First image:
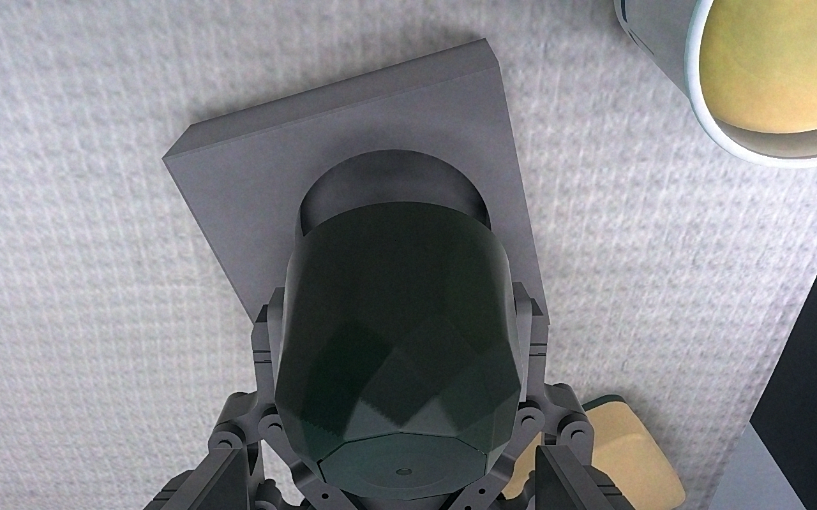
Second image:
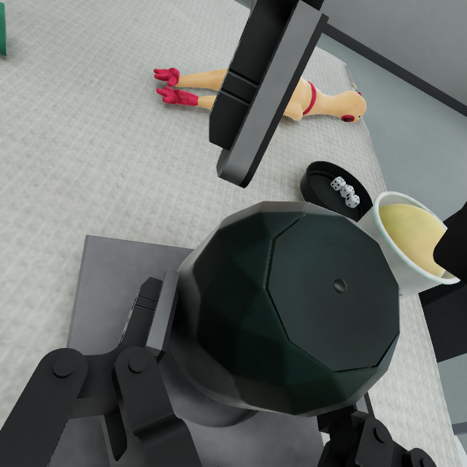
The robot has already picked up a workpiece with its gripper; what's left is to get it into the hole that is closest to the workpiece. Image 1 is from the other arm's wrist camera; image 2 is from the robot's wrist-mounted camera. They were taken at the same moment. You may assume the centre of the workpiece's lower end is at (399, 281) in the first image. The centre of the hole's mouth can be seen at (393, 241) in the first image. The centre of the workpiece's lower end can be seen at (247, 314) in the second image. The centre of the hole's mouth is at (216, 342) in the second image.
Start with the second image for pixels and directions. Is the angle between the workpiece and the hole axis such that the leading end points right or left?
Right
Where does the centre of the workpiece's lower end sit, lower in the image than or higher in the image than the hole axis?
Higher
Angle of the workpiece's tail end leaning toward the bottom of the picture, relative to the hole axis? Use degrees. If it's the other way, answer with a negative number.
16
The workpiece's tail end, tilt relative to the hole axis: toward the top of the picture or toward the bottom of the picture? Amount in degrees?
Down, 16°
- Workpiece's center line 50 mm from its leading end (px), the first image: (401, 415)
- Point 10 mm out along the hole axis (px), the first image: (393, 255)
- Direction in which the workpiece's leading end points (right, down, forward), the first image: [-0.02, -0.75, 0.66]
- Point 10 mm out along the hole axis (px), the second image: (223, 335)
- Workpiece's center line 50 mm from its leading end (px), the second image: (307, 295)
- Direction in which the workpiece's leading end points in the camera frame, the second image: [-0.36, 0.34, 0.87]
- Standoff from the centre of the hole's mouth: 31.7 mm
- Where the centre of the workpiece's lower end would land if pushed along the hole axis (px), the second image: (221, 337)
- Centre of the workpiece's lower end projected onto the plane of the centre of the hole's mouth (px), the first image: (399, 234)
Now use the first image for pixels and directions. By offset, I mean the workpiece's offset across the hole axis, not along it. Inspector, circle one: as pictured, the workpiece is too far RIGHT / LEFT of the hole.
Right
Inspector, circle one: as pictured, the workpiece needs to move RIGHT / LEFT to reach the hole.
Left
